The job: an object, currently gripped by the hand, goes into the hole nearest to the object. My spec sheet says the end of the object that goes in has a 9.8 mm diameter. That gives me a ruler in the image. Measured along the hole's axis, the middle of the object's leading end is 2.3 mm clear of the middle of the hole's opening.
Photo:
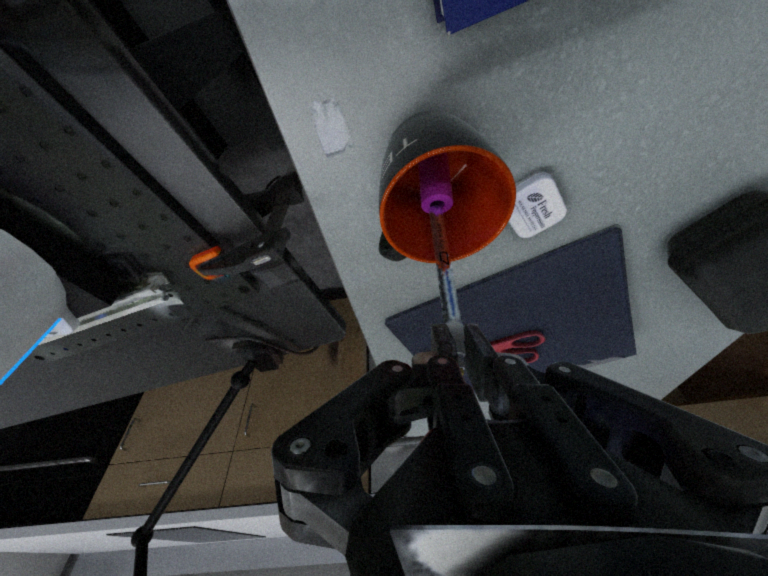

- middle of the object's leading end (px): (435, 209)
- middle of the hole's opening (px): (437, 205)
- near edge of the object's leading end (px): (434, 204)
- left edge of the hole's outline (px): (429, 206)
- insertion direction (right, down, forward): [-0.01, -0.93, 0.37]
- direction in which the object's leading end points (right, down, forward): [0.00, -0.81, 0.59]
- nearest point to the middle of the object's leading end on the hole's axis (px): (437, 207)
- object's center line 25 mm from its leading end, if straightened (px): (438, 238)
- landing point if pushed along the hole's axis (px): (435, 207)
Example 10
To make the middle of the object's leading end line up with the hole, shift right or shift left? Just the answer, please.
right
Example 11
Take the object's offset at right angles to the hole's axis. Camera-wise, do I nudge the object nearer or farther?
nearer
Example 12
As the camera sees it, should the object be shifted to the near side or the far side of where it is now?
the near side
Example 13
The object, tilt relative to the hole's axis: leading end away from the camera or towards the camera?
away
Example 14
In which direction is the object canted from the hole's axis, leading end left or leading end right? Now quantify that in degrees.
left, 2 deg
